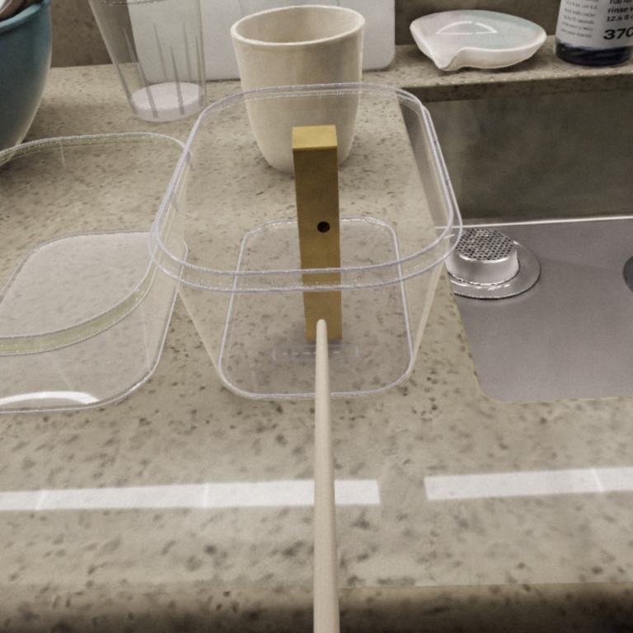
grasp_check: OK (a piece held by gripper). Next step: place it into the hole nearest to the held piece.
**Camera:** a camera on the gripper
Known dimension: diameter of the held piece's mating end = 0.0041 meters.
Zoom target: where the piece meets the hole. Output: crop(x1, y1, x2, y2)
crop(210, 160, 430, 380)
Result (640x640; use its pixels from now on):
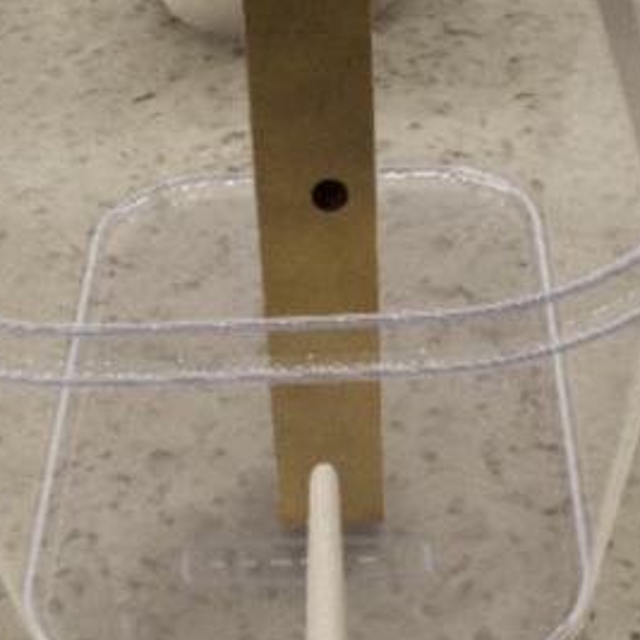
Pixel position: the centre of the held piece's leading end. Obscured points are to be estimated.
(323, 468)
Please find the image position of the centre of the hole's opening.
(329, 195)
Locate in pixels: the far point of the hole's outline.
(330, 211)
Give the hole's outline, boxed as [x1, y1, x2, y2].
[310, 179, 348, 211]
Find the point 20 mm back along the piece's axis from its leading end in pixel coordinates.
(325, 586)
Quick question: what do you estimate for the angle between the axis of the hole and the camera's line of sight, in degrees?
31 degrees
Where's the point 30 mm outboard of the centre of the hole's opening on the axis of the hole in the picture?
(336, 309)
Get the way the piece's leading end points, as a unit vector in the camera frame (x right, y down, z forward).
[-0.01, -0.67, 0.74]
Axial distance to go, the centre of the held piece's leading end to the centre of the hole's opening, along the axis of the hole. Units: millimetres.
64.1 mm
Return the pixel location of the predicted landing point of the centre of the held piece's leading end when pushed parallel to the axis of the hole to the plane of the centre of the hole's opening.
(311, 196)
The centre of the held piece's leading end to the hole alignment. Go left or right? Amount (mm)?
Right, 2.7 mm
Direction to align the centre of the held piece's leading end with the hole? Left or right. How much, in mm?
Right, 2.7 mm
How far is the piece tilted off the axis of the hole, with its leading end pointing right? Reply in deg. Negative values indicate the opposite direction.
1
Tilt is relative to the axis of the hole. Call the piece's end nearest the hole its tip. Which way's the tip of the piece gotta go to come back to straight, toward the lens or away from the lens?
Away
